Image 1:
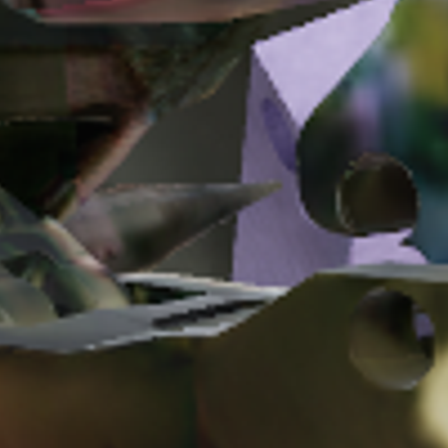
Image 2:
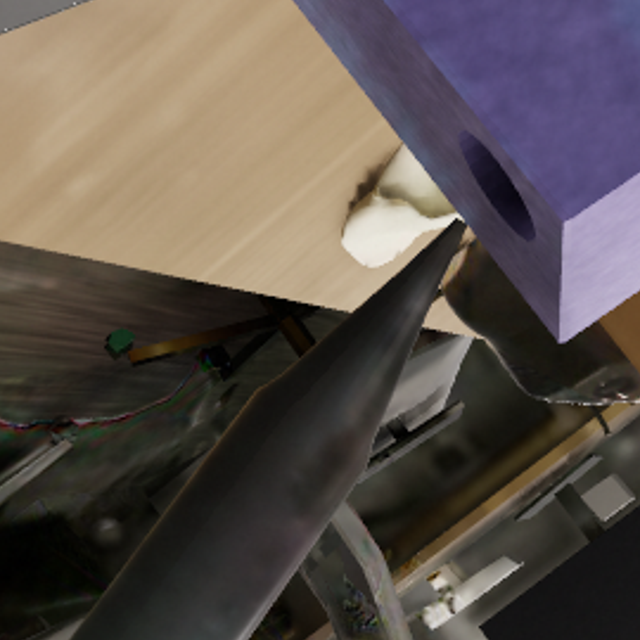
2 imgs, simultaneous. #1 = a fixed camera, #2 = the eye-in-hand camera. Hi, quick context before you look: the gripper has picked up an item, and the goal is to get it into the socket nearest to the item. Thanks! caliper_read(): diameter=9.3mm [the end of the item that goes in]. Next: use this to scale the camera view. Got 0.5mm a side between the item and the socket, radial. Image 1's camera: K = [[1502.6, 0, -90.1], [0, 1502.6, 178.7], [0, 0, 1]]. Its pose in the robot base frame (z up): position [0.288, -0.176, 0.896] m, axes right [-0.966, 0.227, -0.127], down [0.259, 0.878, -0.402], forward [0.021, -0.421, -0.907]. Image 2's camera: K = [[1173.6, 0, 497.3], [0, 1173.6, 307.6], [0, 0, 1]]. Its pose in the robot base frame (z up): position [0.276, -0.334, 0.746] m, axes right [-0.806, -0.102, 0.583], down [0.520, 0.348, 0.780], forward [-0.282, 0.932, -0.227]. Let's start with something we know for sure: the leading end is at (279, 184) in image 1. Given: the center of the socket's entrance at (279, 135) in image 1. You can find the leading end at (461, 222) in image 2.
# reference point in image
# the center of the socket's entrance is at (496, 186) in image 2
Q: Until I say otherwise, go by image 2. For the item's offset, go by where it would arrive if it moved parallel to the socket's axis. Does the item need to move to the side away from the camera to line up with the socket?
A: No
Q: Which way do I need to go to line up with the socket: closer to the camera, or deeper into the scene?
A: Closer to the camera.
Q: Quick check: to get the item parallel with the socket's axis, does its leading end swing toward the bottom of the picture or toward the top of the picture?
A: down
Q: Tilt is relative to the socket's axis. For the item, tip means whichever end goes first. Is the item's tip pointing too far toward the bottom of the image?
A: No
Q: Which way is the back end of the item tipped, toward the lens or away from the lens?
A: Toward the lens
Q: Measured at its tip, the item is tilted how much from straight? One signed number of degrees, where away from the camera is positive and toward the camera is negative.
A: +4°
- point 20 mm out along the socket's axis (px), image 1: (135, 192)
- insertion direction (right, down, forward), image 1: [0.93, -0.36, 0.03]
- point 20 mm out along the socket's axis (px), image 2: (281, 329)
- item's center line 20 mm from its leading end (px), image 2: (318, 420)
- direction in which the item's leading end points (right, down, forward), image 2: [0.56, -0.80, 0.19]
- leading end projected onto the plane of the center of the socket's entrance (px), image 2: (489, 203)
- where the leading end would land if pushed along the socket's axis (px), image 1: (299, 176)
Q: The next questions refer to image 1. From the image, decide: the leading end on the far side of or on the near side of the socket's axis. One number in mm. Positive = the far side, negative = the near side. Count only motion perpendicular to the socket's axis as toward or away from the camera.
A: -1
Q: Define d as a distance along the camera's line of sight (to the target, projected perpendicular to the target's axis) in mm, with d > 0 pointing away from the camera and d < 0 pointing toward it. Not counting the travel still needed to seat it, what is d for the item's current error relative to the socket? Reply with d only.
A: -1
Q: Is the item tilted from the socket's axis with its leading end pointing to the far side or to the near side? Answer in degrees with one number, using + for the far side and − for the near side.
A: 20
